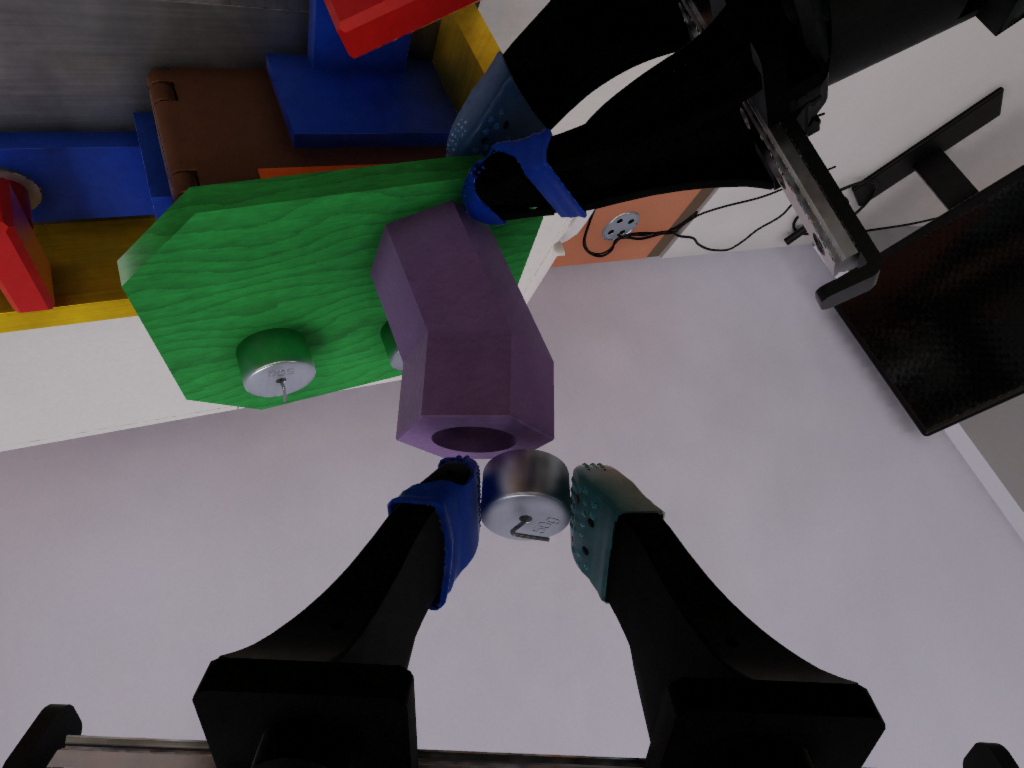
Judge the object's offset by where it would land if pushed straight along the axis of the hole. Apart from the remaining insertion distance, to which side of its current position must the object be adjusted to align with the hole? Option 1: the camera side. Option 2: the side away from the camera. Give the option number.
2
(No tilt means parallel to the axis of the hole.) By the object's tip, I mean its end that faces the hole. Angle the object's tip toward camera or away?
toward
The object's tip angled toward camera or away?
away
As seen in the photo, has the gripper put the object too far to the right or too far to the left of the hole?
It has put it too far to the right.
